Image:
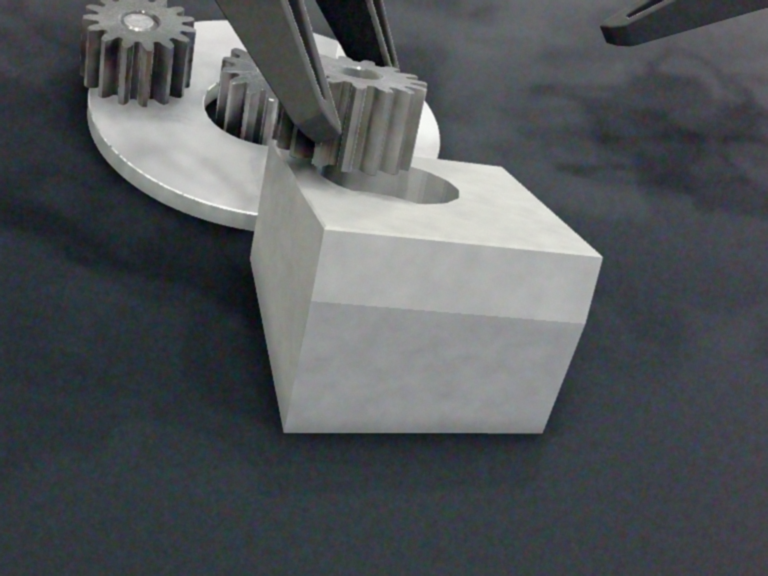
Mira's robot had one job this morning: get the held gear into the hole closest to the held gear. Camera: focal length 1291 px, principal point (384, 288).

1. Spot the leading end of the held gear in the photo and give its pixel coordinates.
(343, 153)
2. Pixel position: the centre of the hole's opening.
(388, 179)
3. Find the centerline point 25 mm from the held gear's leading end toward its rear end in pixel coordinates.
(358, 72)
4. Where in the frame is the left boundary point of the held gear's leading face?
(274, 139)
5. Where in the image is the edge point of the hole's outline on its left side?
(315, 165)
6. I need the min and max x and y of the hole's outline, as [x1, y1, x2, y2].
[316, 157, 459, 204]
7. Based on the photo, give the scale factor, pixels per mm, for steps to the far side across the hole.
0.8
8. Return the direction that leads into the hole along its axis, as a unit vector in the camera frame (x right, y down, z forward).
[-0.19, 0.92, 0.34]
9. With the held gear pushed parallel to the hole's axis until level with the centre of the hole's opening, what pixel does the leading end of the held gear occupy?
(338, 176)
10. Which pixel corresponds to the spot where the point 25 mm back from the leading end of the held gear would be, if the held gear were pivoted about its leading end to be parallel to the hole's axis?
(358, 72)
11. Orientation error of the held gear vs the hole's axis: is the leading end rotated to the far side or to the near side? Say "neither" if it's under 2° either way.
neither
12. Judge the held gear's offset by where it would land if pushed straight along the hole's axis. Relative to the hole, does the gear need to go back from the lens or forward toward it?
Back from the lens, 8.0 mm.
